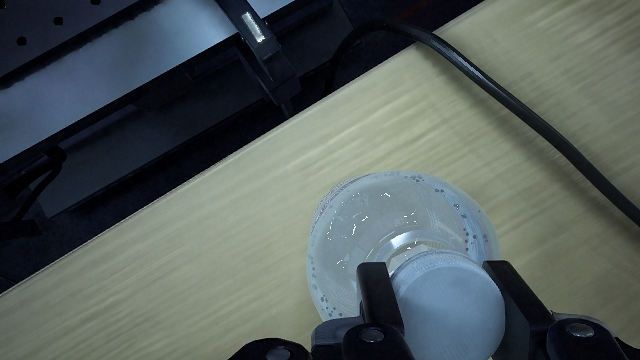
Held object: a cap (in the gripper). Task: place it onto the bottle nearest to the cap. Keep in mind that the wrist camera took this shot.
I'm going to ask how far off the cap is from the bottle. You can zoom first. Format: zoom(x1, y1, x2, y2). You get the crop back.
zoom(360, 180, 540, 360)
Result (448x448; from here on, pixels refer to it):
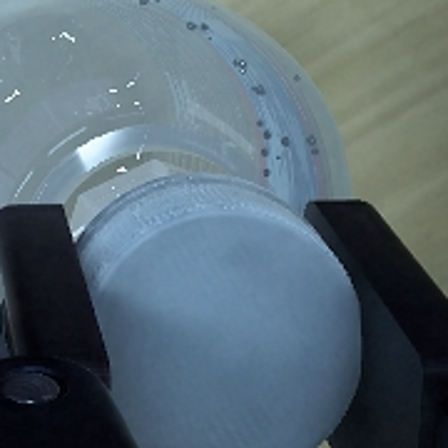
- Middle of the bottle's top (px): (174, 280)
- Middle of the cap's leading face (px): (196, 312)
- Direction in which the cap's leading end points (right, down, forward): [-0.01, -0.07, 1.00]
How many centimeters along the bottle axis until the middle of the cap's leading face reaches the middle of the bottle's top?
Can't tell exactly when looking along the axis: roughly 0.10 to 1.90 cm. A look from the side would help.
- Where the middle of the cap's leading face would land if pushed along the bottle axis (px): (189, 305)
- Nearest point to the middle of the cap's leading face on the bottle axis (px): (181, 287)
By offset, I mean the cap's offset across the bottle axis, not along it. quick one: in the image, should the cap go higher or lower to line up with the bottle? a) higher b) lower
a
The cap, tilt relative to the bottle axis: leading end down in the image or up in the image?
Up
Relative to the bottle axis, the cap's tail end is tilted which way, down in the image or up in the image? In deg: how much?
Down, 4°
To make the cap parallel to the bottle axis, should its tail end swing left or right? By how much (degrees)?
0°
